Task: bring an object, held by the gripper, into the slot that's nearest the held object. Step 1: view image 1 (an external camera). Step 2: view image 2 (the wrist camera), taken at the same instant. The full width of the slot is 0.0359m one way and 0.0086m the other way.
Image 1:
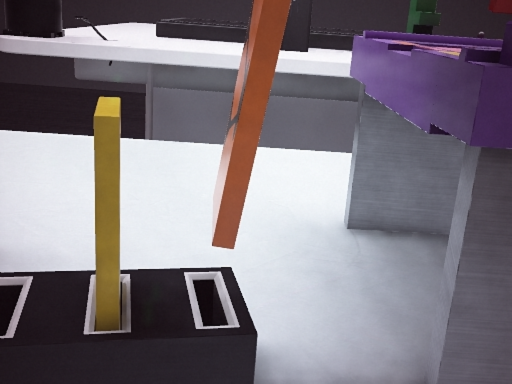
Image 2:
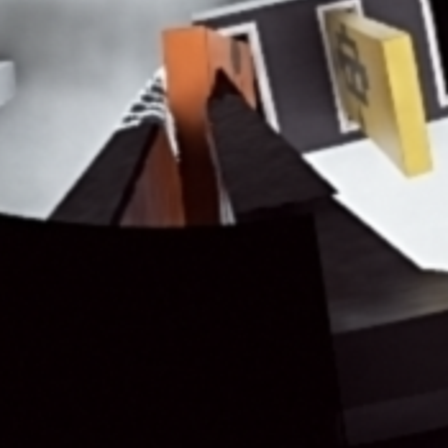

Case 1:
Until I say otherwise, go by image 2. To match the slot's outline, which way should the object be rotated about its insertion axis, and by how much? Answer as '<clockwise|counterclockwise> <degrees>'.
counterclockwise 7
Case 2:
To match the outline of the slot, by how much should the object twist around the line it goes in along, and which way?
Anticlockwise, 7°.
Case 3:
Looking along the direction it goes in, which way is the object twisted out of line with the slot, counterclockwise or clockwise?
It's twisted 7° clockwise out of line.
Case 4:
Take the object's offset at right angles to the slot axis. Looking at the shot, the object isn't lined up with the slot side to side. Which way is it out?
Left
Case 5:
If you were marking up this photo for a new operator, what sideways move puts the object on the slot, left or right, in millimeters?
Right, 3.1 mm
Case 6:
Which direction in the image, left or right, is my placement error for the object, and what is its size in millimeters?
Left, 3.1 mm
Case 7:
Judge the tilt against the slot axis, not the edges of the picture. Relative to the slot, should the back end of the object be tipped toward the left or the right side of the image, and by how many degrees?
Toward the right side, 8 degrees
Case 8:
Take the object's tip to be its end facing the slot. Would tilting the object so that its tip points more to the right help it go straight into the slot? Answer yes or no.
no
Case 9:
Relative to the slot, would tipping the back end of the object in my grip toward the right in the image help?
Yes
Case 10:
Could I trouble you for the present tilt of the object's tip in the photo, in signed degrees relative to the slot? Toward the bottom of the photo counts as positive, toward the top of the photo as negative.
+9°
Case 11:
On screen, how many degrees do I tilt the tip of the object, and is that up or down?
9°, up
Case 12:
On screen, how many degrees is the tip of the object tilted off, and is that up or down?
9°, down
